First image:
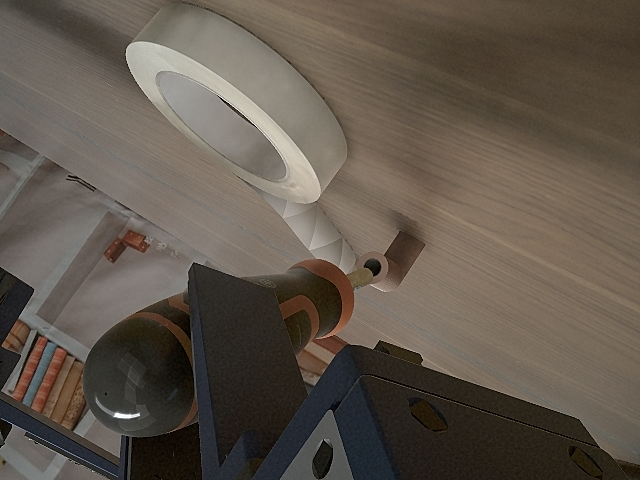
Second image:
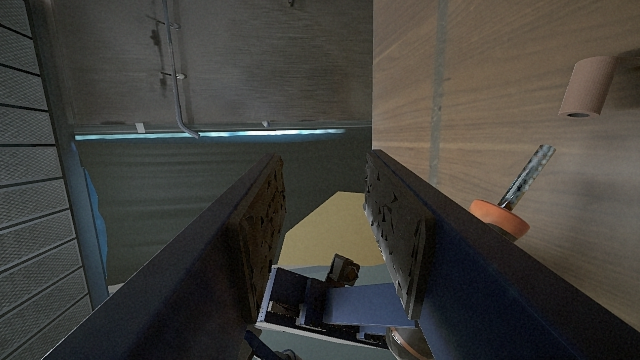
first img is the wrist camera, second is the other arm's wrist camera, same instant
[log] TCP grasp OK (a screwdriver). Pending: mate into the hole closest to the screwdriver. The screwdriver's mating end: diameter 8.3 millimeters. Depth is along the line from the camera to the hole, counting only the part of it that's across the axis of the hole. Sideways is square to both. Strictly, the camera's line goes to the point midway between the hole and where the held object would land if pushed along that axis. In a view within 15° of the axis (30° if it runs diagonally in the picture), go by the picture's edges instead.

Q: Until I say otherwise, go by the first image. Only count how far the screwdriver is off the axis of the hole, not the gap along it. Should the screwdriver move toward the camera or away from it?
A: away
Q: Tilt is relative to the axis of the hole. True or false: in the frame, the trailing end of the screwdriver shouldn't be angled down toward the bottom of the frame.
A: True
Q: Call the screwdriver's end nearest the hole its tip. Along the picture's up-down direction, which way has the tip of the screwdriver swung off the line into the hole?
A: Upward
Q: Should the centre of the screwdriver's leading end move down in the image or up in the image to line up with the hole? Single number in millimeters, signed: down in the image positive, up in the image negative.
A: -5.5
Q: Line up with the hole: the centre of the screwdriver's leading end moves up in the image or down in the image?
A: up
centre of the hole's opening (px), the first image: (372, 267)
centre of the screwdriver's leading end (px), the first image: (365, 276)
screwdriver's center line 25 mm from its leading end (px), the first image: (343, 285)
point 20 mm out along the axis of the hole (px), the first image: (361, 261)
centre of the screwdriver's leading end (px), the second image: (548, 147)
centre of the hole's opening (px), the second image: (577, 115)
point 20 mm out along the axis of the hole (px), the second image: (566, 147)
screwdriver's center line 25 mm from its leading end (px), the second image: (524, 180)
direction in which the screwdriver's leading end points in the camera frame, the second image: [0.53, -0.84, -0.09]
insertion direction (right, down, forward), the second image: [0.22, -0.97, -0.12]
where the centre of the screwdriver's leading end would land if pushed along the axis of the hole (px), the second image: (559, 114)
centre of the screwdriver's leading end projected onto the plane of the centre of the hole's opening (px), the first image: (376, 282)
